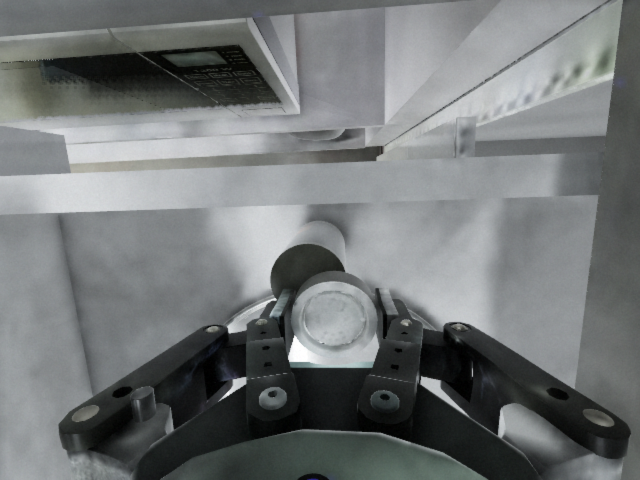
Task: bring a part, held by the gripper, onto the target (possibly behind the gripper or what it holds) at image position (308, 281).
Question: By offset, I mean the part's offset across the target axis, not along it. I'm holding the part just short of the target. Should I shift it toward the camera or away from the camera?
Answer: I should shift it toward the camera.
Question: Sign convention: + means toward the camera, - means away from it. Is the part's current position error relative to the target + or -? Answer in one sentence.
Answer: The error is -.
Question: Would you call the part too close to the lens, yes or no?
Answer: No
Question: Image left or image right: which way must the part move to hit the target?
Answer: Image left
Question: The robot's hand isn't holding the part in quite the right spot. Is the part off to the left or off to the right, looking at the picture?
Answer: It's off to the right.
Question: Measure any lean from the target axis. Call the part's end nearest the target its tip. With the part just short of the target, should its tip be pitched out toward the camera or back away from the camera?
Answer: Back away from the camera
